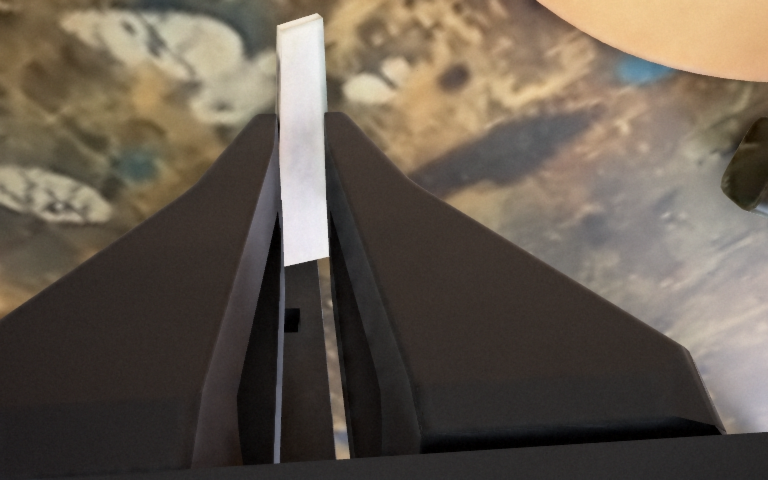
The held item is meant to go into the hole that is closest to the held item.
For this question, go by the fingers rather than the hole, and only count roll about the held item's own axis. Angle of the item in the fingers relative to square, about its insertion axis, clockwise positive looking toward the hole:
-17°
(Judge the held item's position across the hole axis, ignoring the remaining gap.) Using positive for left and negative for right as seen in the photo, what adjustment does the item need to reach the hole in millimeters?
+6 mm
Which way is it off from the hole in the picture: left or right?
Right
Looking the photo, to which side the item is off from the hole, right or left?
Right
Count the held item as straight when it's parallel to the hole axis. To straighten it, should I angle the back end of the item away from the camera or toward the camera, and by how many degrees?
Toward the camera, 13 degrees
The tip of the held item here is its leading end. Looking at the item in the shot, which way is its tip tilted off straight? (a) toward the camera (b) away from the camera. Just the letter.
a
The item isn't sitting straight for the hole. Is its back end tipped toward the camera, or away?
Away
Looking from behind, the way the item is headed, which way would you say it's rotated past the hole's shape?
Counterclockwise.
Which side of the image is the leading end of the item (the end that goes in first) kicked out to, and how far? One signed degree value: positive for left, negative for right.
-5°
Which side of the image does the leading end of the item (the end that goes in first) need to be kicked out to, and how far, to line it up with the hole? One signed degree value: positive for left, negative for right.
5°
